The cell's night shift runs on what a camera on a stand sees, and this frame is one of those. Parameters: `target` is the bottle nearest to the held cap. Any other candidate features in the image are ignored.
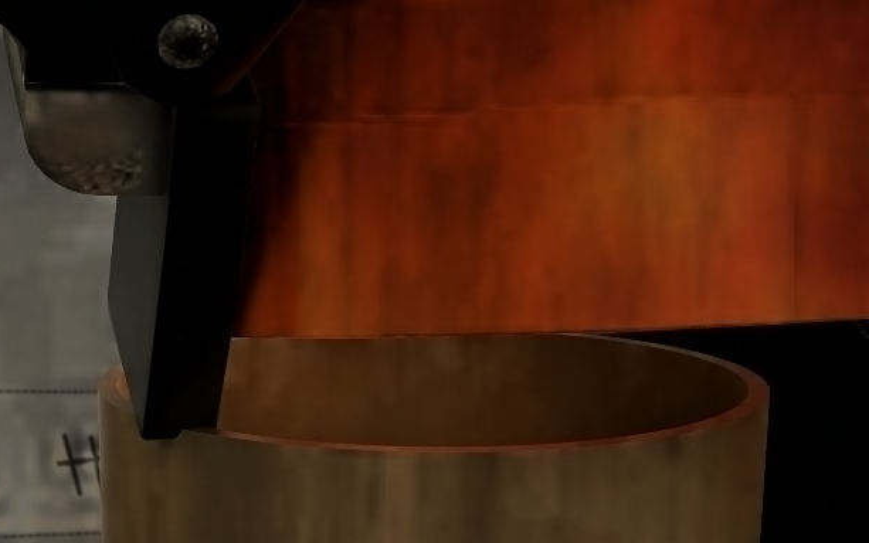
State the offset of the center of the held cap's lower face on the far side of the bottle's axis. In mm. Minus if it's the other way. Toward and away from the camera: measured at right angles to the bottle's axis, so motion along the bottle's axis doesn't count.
-6.8
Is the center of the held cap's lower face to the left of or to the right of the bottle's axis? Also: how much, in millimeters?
right, 13.3 mm
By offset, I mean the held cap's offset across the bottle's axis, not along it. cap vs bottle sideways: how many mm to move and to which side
13.3 mm, left
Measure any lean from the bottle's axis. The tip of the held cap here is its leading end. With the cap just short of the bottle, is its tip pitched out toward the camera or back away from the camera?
Out toward the camera
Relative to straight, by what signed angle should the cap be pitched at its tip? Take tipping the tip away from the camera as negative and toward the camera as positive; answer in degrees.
-7°
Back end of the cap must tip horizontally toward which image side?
Right
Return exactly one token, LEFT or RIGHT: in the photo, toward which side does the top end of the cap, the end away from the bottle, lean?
LEFT
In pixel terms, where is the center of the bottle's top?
(424, 376)
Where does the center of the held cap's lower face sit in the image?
(558, 317)
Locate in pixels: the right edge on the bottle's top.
(772, 382)
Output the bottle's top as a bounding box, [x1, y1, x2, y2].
[98, 324, 771, 450]
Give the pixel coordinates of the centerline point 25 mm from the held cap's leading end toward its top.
(553, 61)
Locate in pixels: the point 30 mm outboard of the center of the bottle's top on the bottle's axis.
(429, 86)
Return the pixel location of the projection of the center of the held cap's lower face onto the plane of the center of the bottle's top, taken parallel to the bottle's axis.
(555, 391)
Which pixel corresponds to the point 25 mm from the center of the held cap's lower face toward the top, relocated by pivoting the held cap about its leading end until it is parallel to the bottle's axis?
(567, 59)
